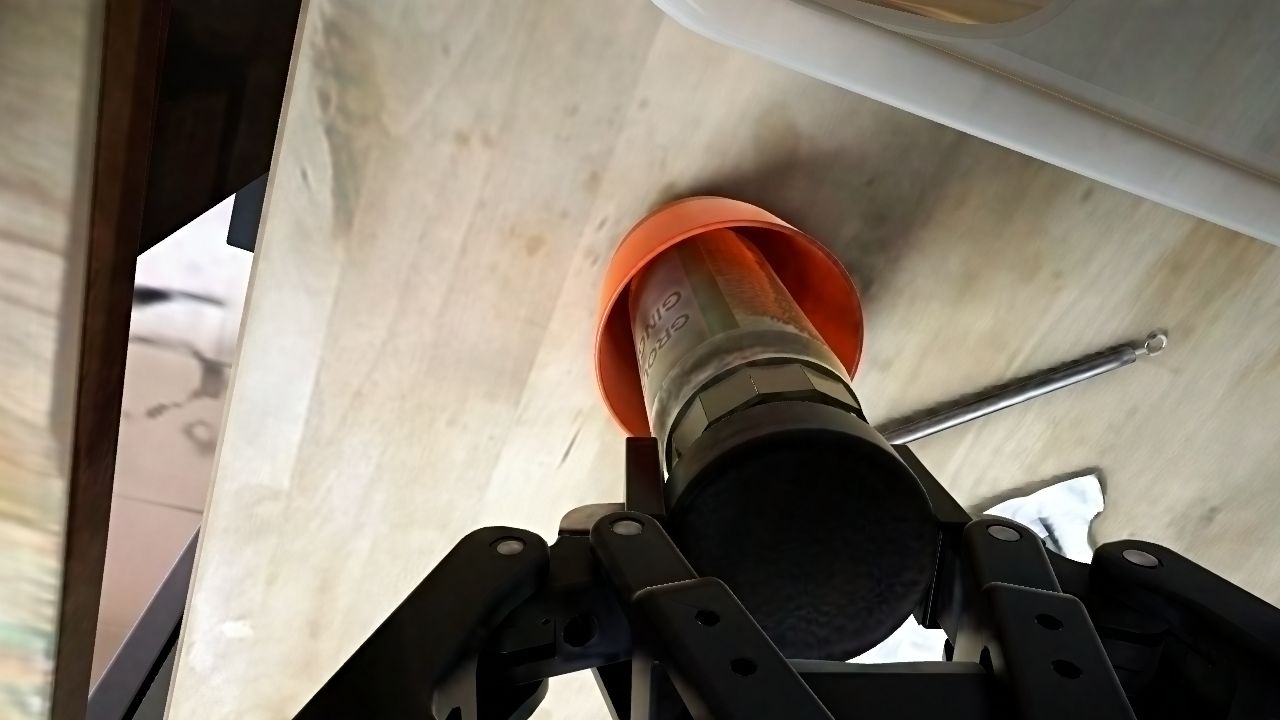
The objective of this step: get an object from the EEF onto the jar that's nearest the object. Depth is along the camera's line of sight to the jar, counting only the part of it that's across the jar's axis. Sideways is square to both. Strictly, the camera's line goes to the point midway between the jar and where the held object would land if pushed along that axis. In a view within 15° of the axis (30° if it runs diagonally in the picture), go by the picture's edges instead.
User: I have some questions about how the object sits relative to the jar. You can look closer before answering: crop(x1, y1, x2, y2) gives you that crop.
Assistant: crop(610, 340, 990, 720)
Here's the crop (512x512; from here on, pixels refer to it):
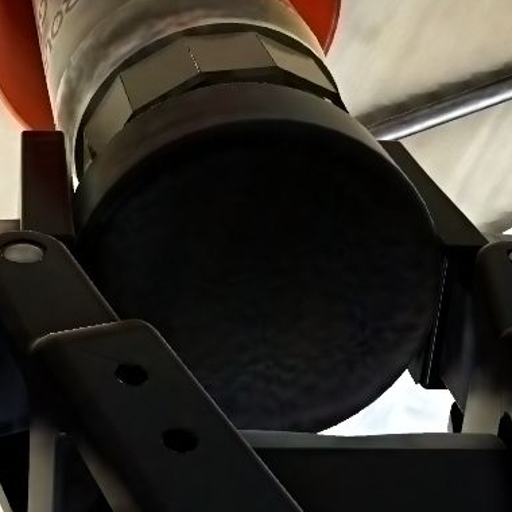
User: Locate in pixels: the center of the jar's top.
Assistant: (230, 188)
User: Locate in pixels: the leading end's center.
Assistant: (233, 239)
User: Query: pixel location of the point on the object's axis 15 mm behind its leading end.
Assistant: (256, 296)
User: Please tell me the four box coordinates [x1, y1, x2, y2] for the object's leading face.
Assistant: [63, 78, 402, 385]
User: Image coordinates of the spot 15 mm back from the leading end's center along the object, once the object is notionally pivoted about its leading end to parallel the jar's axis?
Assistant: (265, 312)
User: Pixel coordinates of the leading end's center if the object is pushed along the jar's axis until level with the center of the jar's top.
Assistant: (214, 195)
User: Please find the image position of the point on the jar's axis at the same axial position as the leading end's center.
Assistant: (251, 231)
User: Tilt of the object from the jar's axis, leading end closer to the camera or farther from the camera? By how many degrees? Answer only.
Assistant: Farther, 11 deg
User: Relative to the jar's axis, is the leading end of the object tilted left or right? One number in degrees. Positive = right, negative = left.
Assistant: +1
